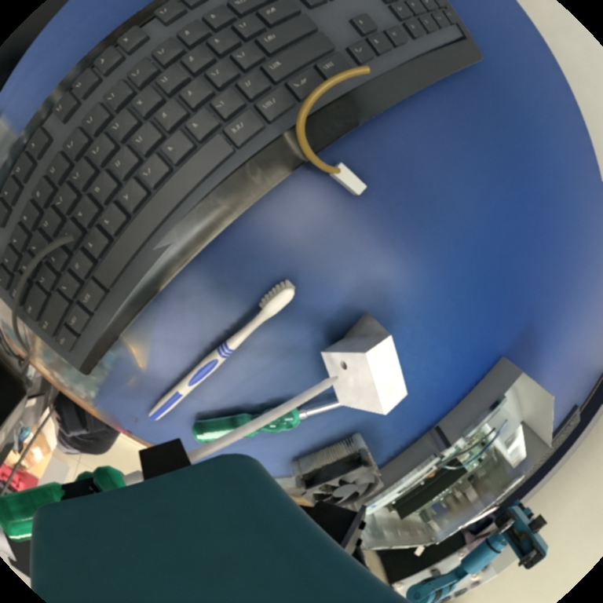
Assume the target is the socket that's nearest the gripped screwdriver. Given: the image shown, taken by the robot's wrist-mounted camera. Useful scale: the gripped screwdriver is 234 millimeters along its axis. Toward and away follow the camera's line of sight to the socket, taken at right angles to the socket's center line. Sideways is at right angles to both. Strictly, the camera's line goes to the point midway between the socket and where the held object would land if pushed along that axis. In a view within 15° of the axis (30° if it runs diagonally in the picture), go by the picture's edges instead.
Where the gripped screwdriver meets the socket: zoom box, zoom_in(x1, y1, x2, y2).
zoom_in(250, 320, 350, 420)
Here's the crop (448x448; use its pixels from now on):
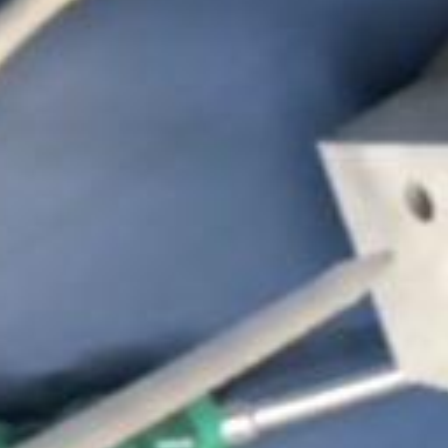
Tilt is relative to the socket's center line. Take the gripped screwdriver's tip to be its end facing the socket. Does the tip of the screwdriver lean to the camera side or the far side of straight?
It leans to the far side, by 7°.
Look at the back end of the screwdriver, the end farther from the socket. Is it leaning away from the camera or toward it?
Toward it
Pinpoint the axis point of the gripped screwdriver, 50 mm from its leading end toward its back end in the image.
(150, 398)
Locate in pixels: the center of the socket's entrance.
(418, 201)
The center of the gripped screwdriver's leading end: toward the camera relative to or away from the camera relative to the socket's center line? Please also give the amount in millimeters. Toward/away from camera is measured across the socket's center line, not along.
Away, 10 mm
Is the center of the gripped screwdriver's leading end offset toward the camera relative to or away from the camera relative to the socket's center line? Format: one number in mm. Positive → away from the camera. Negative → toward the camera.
10
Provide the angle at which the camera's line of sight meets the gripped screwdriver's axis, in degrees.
51°
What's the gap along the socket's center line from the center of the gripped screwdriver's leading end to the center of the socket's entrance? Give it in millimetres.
3 mm
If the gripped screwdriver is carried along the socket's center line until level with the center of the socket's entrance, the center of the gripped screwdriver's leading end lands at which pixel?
(405, 245)
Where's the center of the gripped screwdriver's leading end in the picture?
(392, 254)
